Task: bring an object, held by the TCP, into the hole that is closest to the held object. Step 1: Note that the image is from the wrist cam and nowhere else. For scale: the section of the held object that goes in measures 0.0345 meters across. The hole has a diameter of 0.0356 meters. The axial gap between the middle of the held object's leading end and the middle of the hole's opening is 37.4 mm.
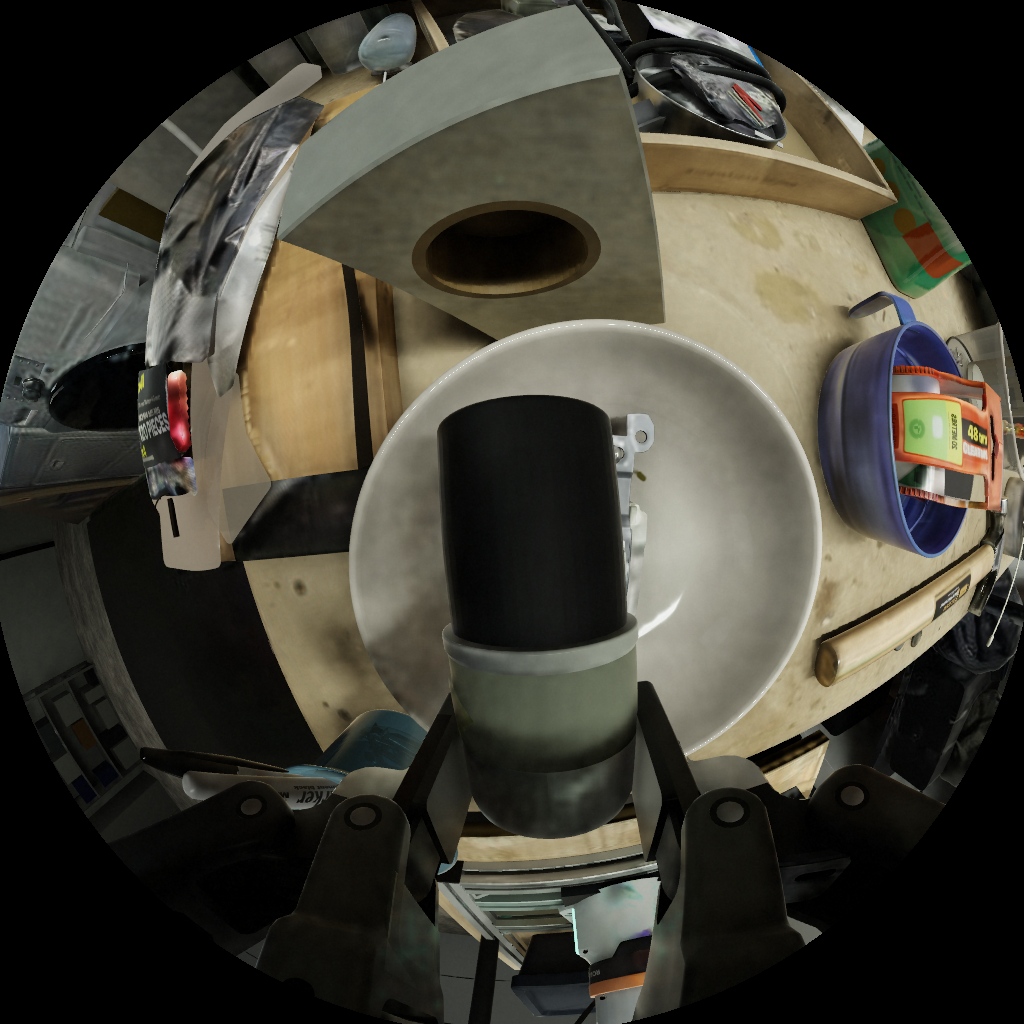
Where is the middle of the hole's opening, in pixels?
(507, 259)
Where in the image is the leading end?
(522, 422)
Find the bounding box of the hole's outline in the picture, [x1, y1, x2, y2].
[424, 209, 588, 294]
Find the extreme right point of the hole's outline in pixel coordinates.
(588, 255)
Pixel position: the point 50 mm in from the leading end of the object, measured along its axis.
(542, 672)
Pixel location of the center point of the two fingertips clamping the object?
(551, 718)
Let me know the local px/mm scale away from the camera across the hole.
2.3
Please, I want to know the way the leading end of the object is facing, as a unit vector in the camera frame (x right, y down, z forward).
[-0.08, -1.00, 0.04]
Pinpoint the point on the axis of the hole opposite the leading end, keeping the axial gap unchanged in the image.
(523, 422)
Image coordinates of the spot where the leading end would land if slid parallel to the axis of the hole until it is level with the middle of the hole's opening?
(506, 258)
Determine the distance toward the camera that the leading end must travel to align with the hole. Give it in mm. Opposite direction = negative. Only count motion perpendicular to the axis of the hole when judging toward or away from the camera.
-0.2
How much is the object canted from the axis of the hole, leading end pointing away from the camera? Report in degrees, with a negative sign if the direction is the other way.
10
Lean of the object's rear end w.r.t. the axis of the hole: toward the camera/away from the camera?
Toward
